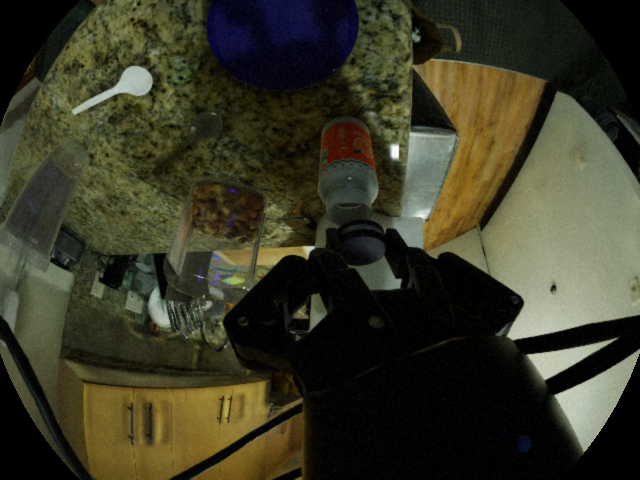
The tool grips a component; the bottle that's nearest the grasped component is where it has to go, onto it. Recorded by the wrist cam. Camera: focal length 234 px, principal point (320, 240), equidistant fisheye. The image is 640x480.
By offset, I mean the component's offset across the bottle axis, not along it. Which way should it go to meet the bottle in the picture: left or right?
Left

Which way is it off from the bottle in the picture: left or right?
Right

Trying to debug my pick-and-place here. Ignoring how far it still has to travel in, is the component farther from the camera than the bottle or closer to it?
Farther

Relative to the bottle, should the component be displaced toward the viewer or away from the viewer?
Toward the viewer

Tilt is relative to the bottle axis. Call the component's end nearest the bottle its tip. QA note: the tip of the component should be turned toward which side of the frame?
Right

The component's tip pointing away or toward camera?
away

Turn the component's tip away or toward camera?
toward
